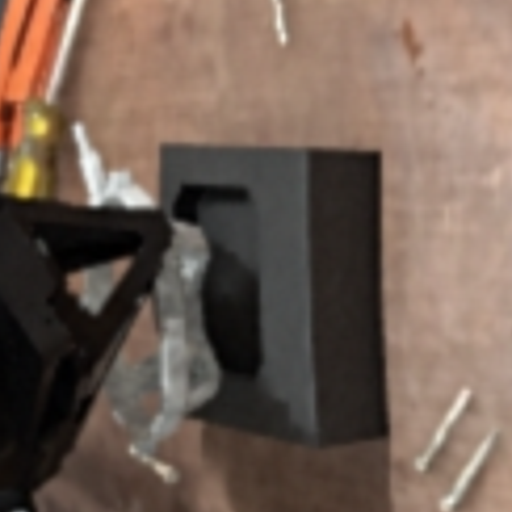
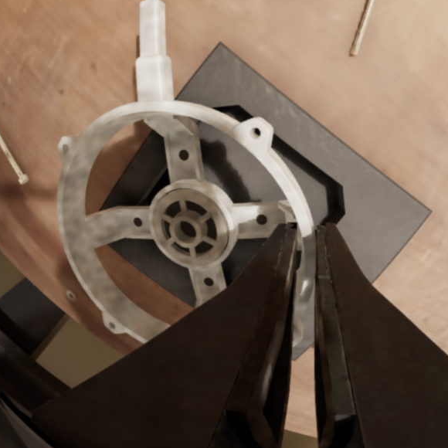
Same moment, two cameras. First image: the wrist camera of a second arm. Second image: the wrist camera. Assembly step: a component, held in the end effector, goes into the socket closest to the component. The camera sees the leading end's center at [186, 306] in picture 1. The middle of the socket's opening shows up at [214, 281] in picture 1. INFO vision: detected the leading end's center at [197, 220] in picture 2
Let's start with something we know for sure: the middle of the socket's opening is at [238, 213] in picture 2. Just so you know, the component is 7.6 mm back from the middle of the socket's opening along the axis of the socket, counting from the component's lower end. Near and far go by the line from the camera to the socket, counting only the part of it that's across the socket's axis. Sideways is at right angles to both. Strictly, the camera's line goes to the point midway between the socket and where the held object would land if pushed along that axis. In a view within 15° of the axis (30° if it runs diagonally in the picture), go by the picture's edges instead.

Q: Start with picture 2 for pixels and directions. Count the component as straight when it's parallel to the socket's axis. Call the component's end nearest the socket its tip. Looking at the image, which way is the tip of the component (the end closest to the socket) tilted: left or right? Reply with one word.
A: right

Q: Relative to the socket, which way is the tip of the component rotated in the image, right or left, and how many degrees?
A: Right, 8.2 degrees

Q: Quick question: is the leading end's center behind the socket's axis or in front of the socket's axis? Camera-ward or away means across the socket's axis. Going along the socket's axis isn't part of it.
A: Behind

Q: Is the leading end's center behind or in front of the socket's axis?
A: Behind

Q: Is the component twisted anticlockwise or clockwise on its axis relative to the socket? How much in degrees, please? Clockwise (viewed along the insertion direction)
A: Anticlockwise, 0.2 degrees
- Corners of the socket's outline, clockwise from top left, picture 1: [172, 182], [258, 187], [264, 386], [177, 368]
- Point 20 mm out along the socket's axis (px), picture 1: [173, 283]
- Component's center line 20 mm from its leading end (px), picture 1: [142, 312]
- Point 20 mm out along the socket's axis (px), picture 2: [233, 233]
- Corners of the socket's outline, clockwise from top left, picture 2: [221, 90], [358, 197], [258, 311], [127, 220]
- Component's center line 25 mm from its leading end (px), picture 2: [170, 245]
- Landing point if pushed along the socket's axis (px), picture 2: [201, 213]
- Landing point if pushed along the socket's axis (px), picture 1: [201, 305]

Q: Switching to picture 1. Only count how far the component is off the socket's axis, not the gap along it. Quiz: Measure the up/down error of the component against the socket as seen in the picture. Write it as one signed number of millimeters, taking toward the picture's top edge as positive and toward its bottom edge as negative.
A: -8.3 mm
